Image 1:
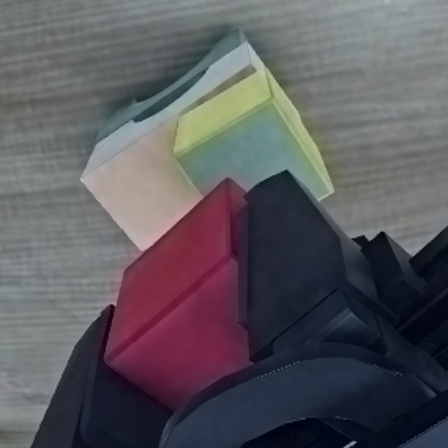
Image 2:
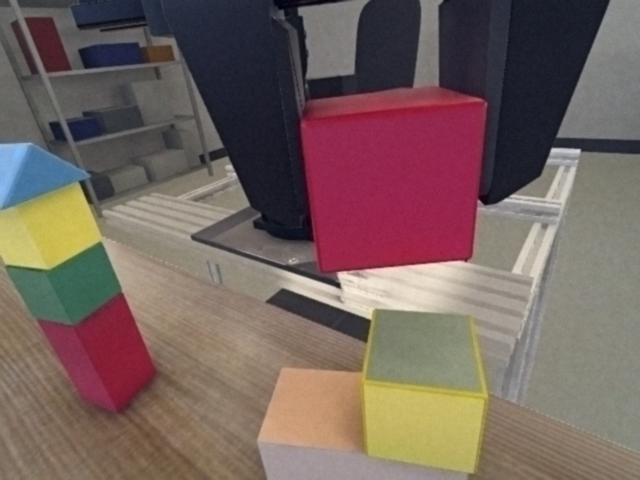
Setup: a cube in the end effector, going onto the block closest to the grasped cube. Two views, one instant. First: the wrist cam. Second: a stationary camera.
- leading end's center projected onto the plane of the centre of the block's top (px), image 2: (386, 344)
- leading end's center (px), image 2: (384, 236)
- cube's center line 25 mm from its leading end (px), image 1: (228, 343)
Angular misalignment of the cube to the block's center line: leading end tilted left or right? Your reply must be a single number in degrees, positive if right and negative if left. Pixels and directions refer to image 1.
0
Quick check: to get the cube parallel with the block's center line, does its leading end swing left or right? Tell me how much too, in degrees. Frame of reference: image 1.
0 degrees
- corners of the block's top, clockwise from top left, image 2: (372, 306), (473, 313), (490, 397), (359, 382)
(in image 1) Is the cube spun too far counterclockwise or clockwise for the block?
Counterclockwise
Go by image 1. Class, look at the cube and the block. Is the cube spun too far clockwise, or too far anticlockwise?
anticlockwise
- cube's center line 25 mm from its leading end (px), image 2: (380, 125)
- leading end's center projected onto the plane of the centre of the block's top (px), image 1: (224, 197)
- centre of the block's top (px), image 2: (421, 344)
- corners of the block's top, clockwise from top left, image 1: (168, 157), (274, 95), (336, 192), (235, 250)
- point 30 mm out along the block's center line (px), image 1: (262, 235)
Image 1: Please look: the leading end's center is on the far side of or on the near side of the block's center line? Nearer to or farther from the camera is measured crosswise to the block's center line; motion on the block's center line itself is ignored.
far side
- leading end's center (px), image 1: (226, 267)
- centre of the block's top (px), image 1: (254, 176)
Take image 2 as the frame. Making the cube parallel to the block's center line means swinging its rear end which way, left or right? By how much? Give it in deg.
0 degrees
